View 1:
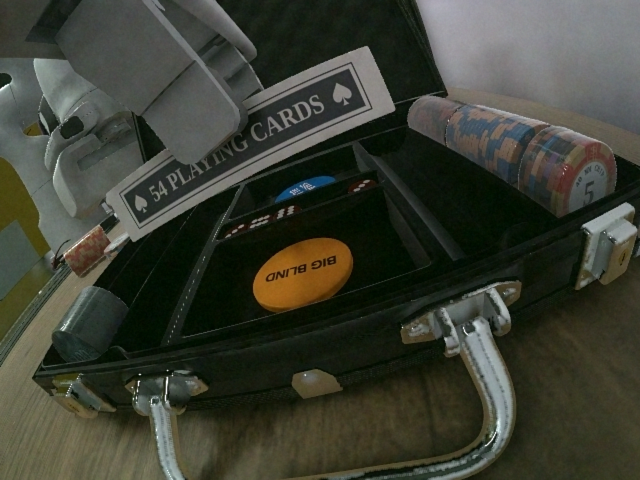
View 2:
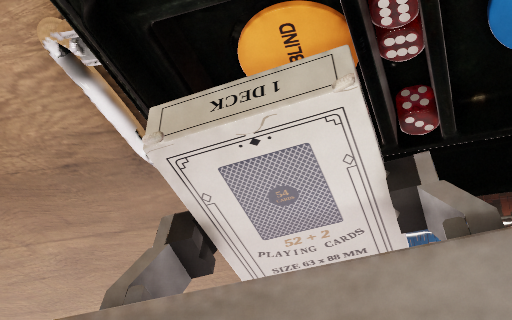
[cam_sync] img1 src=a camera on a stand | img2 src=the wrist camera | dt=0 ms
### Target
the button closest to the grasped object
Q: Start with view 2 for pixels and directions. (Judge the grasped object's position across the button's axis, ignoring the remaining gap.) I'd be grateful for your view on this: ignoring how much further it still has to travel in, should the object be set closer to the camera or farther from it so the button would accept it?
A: closer
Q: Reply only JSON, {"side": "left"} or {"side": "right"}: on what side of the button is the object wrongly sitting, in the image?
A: {"side": "left"}
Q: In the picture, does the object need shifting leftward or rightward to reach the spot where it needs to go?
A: It needs shifting rightward.
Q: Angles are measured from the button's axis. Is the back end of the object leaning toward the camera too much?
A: Yes
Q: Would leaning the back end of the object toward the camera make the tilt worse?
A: Yes
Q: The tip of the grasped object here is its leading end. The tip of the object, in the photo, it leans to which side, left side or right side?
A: left
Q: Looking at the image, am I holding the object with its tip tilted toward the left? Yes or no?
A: Yes
